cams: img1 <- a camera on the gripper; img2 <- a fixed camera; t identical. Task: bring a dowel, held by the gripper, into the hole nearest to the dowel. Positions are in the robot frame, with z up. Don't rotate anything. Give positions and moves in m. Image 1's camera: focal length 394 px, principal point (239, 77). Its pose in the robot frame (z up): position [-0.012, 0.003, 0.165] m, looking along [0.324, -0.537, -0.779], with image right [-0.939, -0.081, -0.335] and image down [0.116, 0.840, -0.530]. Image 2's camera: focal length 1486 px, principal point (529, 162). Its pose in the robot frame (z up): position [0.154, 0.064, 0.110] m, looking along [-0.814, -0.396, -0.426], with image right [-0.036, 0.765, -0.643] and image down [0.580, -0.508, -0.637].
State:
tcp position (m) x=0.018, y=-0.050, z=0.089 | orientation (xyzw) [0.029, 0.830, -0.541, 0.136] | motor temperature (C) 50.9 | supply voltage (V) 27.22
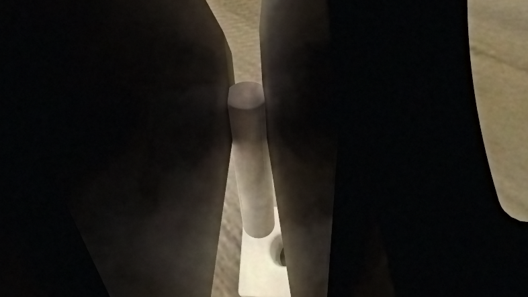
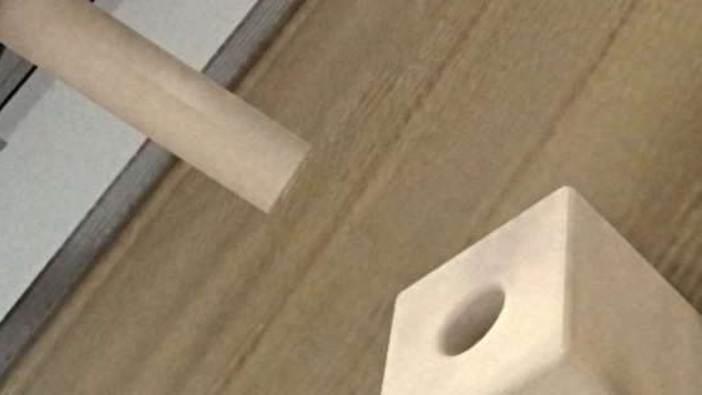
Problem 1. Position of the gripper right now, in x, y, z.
x=0.018, y=-0.050, z=0.089
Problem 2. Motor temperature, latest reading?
50.9 C
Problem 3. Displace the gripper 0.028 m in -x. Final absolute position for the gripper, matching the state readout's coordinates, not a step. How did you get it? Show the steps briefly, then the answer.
Now at x=0.018, y=-0.050, z=0.089
Move by x=-0.028, y=0.000, z=0.000
x: 0.018 - 0.028 = -0.010
y: -0.050 + 0.000 = -0.050
z: 0.089 + 0.000 = 0.089
So: x=-0.010, y=-0.050, z=0.089
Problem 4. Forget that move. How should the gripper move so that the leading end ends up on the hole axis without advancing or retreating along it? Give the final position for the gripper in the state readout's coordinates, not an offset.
x=0.018, y=-0.048, z=0.089
